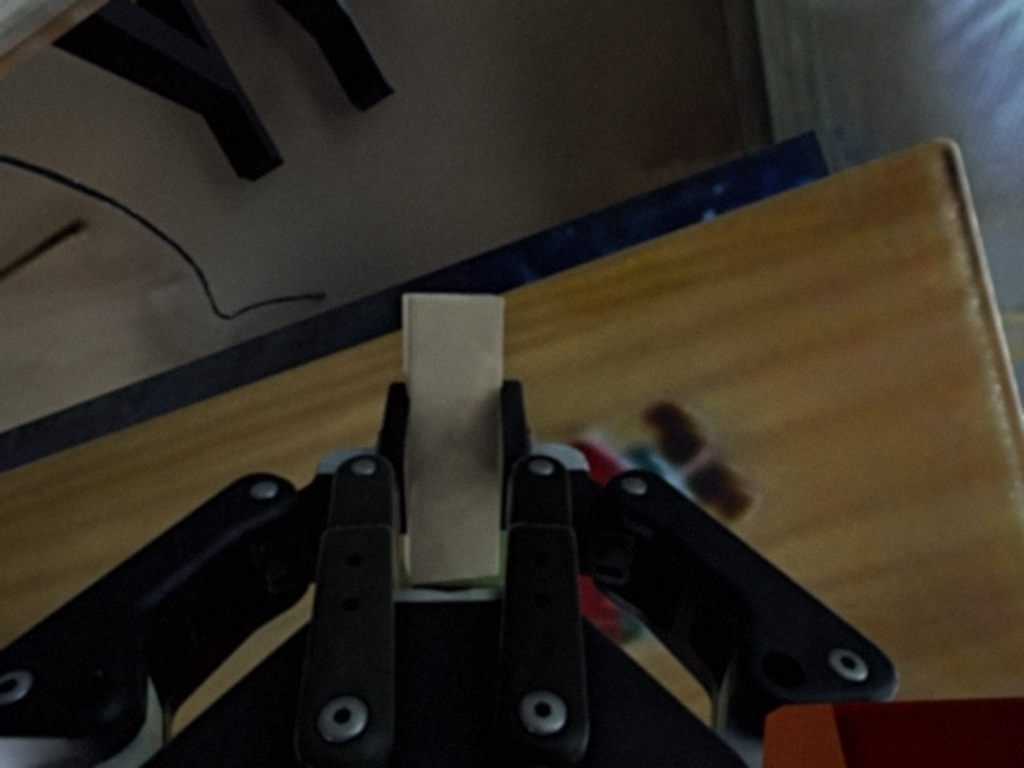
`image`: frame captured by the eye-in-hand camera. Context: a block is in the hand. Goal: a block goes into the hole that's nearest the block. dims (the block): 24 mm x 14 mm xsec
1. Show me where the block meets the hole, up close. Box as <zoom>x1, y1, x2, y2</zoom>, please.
<zoom>280, 150, 760, 630</zoom>
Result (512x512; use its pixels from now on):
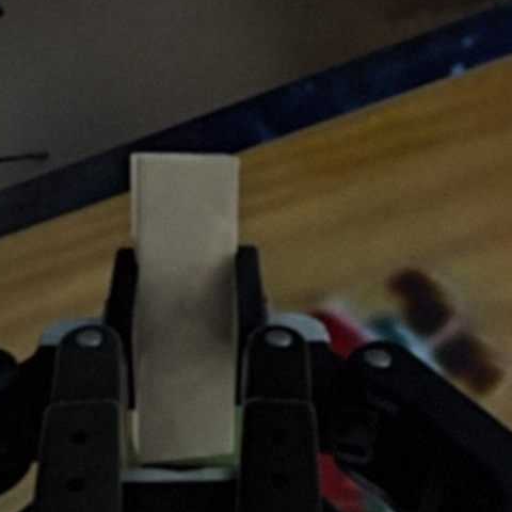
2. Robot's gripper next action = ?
Roll the block 18° clockwise, as seen from its rear end. Then slide it straight in.
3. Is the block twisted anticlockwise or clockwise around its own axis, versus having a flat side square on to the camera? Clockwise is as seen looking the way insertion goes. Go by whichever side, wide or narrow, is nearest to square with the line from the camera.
Anticlockwise
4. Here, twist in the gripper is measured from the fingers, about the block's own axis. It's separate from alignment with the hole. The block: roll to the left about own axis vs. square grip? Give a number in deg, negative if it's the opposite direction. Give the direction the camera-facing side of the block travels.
-11
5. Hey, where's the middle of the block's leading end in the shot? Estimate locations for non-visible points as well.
(182, 446)
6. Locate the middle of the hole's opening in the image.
(183, 478)
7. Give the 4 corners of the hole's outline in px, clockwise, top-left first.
(141, 463), (234, 467), (230, 495), (128, 491)
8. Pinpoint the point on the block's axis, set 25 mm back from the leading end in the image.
(182, 354)
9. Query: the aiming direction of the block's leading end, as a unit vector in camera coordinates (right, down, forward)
[-0.02, 0.99, 0.17]
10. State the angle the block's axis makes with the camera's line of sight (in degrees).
64°
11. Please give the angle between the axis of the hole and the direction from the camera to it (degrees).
64°
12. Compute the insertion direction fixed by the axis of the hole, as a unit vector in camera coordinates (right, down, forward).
[-0.01, 0.99, 0.14]
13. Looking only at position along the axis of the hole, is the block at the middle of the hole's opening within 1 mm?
No
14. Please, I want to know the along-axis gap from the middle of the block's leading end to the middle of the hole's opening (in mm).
9.0 mm
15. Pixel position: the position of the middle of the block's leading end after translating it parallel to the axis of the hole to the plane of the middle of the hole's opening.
(182, 479)
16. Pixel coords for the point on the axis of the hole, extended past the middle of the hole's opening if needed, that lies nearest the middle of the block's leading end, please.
(183, 446)
